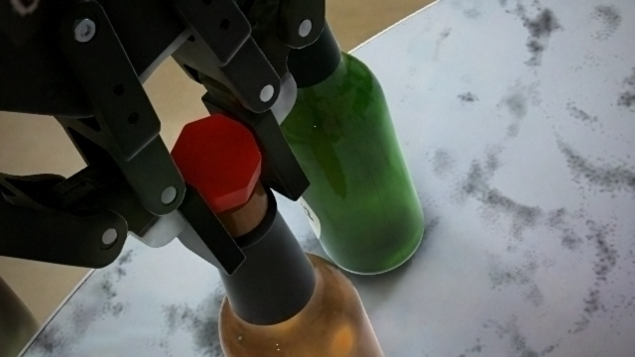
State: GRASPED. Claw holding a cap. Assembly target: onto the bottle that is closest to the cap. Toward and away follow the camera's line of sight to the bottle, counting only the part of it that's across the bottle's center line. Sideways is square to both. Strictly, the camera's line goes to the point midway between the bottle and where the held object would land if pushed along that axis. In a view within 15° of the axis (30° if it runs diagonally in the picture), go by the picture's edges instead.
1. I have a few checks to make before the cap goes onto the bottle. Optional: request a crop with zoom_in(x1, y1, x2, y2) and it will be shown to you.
zoom_in(130, 100, 280, 250)
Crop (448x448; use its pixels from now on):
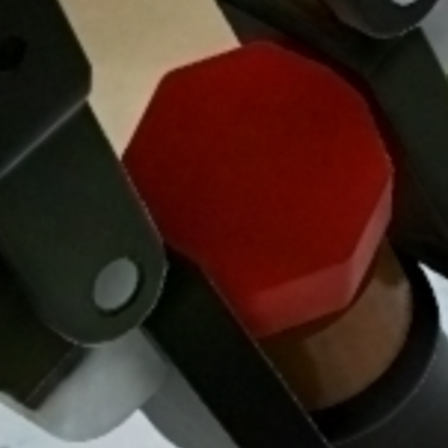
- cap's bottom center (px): [253, 211]
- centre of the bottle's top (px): [278, 259]
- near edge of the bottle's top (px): [320, 333]
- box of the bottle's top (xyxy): [176, 172, 381, 350]
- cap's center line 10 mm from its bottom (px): [253, 177]
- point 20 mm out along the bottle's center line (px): [208, 135]
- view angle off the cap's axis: 18°
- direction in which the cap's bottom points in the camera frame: [-0.09, 0.30, 0.95]
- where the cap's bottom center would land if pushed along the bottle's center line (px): [281, 261]
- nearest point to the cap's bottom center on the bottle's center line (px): [250, 210]
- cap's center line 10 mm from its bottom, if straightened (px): [218, 148]
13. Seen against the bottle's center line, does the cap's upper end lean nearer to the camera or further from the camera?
nearer
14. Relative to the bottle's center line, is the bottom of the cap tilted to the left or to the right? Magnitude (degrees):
8° left
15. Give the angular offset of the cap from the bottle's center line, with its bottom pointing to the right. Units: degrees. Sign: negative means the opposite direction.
-8
